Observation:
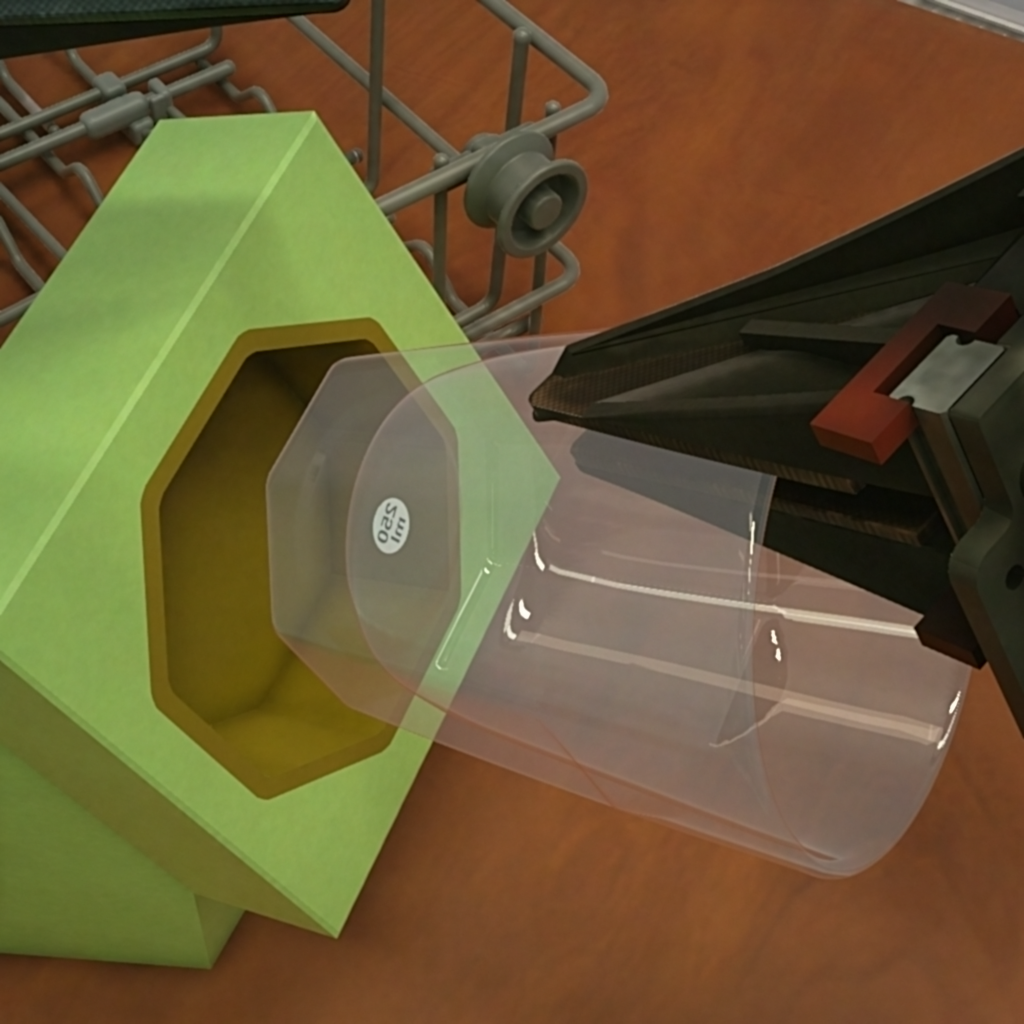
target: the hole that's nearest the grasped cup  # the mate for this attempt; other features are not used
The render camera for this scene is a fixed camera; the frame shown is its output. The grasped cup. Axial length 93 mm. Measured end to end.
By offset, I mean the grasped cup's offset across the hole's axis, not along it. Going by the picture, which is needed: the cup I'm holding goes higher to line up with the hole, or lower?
lower
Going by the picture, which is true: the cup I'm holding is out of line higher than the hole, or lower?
higher
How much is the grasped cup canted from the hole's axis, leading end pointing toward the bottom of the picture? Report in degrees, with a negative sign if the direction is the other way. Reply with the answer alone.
0.2
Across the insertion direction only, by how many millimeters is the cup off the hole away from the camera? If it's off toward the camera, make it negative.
+9.6 mm
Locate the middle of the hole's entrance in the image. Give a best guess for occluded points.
[319, 554]
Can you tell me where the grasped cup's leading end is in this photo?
[382, 524]
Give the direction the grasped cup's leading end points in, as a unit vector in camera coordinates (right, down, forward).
[-0.81, -0.09, 0.58]
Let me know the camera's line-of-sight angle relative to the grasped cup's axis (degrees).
50.4°
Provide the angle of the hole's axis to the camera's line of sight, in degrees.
48.7°
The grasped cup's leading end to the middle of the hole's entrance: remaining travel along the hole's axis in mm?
5.0 mm
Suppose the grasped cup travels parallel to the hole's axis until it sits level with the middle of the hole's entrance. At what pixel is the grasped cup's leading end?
[361, 522]
